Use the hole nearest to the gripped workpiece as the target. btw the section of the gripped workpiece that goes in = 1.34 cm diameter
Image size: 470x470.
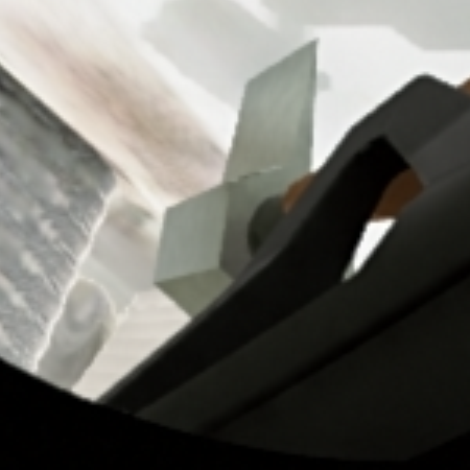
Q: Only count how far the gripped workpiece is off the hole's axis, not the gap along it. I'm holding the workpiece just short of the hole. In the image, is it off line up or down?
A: up

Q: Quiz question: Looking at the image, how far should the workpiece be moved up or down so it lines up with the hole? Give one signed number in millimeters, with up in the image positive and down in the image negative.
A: -4.5 mm

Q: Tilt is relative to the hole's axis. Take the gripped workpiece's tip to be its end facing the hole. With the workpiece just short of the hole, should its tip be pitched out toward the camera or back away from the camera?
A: Back away from the camera

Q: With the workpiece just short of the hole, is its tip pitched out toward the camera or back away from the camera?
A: Out toward the camera

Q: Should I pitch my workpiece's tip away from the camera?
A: Yes.
